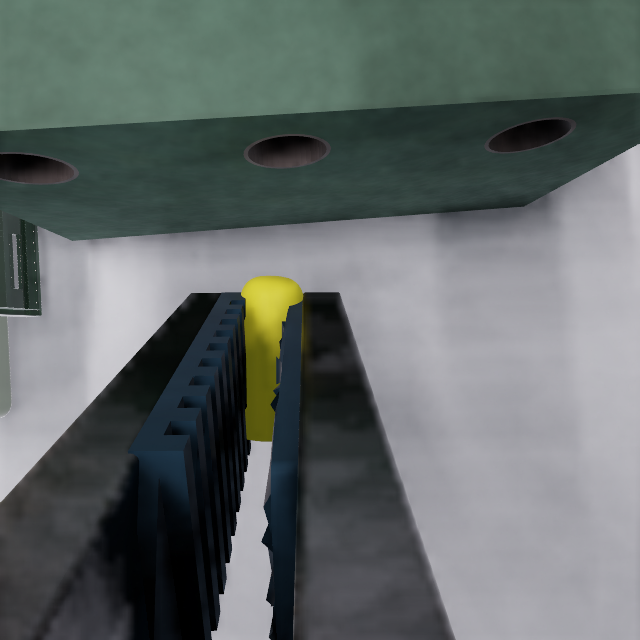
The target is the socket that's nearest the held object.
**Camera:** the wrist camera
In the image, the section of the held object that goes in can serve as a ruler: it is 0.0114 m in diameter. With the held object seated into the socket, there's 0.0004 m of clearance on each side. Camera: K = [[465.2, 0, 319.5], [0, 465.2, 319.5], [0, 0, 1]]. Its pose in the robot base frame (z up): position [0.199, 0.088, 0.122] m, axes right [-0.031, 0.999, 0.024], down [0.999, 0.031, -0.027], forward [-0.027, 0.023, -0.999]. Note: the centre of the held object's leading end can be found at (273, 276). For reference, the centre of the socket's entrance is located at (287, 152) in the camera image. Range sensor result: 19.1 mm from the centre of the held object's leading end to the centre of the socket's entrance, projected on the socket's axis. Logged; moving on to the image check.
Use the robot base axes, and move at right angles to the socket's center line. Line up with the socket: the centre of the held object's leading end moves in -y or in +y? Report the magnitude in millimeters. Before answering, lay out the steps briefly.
Move right ≈ 3.9 mm, along [-0.12, 0.99, -0.04]
Move away from the camera ≈ 0.5 mm, along [0.00, -0.04, -1.00]
y: 3.9 × 0.99 + 0.5 × -0.04 = 3.8 mm
Final answer: +y, 3.8 mm

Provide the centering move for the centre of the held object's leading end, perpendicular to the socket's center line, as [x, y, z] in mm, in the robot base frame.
[-0.5, 3.9, -0.6]

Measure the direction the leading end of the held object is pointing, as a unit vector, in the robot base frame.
[-0.98, 0.02, 0.20]

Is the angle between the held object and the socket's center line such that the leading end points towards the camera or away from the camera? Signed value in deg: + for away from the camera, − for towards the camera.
-12

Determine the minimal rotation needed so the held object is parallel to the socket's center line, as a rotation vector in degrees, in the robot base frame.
[1, -12, 8]

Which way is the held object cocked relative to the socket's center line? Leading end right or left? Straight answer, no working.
right

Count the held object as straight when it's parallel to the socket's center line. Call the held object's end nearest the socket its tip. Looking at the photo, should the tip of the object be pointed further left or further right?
It should be pointed further left.

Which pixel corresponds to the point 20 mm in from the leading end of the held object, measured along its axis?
(268, 400)

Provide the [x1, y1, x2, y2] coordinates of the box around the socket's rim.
[247, 135, 326, 167]

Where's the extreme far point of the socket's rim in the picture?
(287, 166)

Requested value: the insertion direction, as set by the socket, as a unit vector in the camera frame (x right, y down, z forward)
[-0.09, -1.00, 0.02]

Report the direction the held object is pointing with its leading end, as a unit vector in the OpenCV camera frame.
[0.06, -0.98, -0.18]

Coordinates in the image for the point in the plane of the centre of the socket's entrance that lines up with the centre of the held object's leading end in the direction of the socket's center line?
(262, 153)

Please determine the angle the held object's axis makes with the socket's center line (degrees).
14 deg
